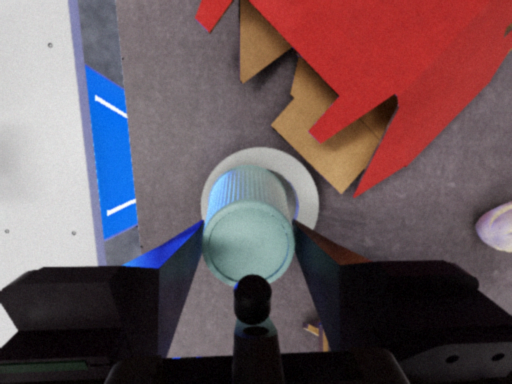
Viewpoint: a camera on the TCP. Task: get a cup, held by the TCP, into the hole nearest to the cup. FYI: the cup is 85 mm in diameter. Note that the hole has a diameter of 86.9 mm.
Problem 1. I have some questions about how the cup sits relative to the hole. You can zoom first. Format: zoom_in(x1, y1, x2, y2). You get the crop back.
zoom_in(170, 110, 360, 300)
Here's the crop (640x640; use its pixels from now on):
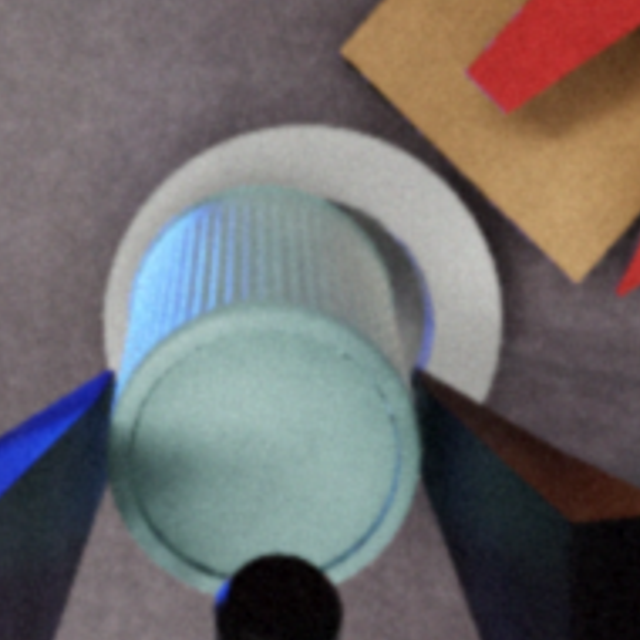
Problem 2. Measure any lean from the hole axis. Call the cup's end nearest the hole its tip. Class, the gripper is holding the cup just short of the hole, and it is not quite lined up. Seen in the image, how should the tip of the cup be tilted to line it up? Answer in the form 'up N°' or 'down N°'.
down 4°
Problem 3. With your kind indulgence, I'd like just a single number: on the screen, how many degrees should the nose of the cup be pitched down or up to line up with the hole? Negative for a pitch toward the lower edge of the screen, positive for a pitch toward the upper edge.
-4°
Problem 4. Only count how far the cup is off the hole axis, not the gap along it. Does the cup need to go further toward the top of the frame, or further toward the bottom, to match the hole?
Further toward the bottom
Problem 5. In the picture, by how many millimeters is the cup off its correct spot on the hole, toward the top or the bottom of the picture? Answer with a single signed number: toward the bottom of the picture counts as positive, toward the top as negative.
-4.9 mm
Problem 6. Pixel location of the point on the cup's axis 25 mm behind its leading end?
[263, 337]
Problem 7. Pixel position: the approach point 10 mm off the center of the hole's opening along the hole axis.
[306, 334]
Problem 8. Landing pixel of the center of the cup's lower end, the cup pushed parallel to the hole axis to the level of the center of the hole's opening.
[263, 314]
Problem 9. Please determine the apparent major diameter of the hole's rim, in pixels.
260
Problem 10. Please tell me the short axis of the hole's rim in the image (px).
254
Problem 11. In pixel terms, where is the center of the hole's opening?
[305, 328]
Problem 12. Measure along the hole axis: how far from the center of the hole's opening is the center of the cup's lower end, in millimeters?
Hard to tell when looking along the axis: probably 0 to 15 mm. A look from the side would settle it.
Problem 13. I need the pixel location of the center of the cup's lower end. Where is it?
[263, 316]
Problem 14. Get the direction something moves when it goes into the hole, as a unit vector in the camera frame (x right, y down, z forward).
[-0.04, -0.11, 0.99]
